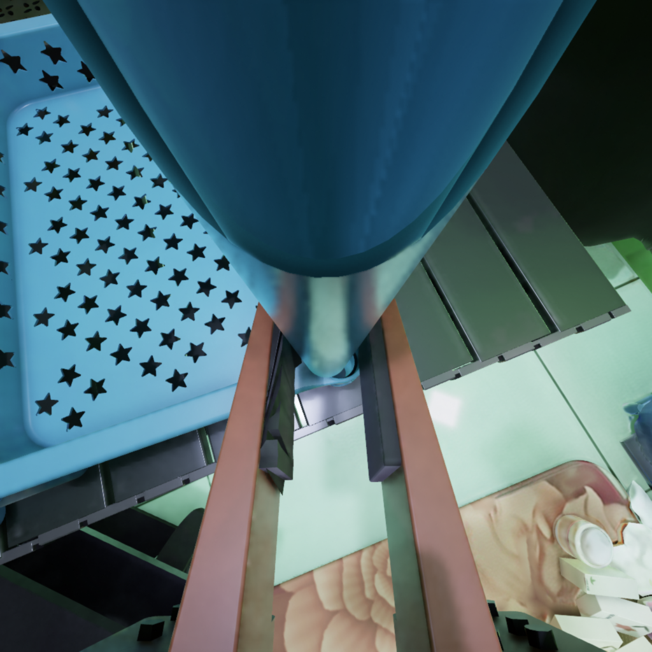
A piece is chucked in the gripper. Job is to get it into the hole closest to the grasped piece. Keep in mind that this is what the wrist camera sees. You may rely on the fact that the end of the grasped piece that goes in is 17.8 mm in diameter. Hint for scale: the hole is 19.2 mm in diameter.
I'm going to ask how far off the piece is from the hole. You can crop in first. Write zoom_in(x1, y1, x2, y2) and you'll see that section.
zoom_in(260, 300, 400, 440)
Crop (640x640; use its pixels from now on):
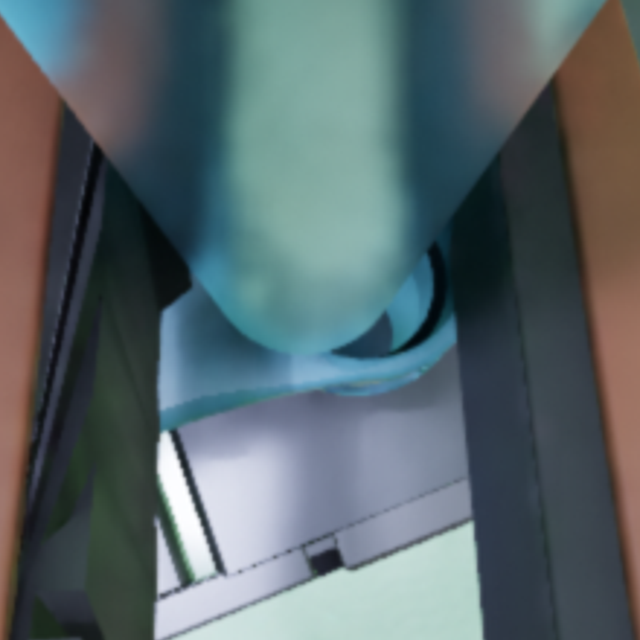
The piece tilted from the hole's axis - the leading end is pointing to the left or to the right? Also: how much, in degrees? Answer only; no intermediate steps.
0 degrees
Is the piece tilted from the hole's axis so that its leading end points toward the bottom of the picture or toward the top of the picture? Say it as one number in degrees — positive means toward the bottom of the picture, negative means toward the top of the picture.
-1
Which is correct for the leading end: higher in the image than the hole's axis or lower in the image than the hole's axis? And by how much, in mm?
Lower, 1 mm
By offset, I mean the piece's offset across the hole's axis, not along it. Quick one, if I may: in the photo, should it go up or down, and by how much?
Up, 1 mm
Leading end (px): (303, 258)
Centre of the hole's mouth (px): (364, 252)
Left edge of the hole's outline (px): (260, 252)
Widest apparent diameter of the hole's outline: 210 px
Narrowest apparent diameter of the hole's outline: 203 px
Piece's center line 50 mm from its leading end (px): (301, 120)
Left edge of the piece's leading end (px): (207, 258)
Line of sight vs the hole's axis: 10 degrees
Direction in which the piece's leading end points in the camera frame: [0.00, 0.25, 0.97]
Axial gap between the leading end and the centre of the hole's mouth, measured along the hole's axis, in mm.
Can't tell exactly when looking along the axis: roughly 0 to 6 mm. A look from the side would help.
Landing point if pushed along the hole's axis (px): (303, 261)
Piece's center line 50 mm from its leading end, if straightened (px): (305, 104)
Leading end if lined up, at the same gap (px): (365, 249)
